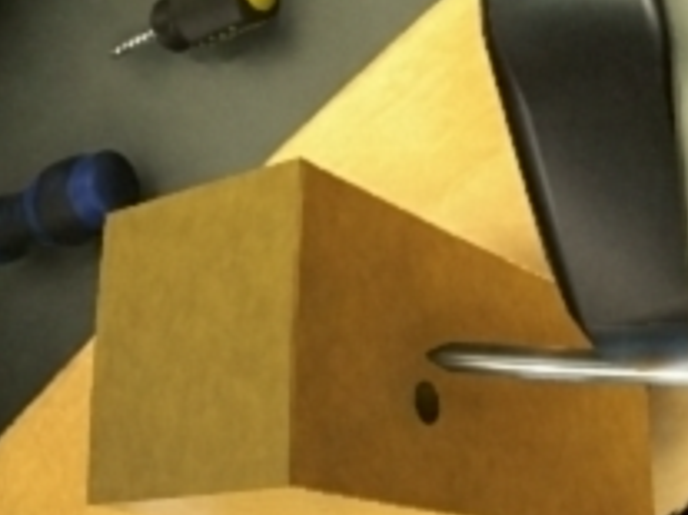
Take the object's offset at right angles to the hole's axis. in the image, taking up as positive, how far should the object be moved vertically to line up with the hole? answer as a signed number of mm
-6.7 mm
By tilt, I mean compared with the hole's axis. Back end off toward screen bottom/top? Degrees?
Toward screen bottom, 9°
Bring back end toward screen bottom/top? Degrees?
Toward screen top, 9°
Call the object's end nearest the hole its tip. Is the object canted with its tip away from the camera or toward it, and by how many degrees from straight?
Tip away from the camera, 7°
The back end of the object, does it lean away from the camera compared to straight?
No
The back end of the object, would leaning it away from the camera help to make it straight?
Yes
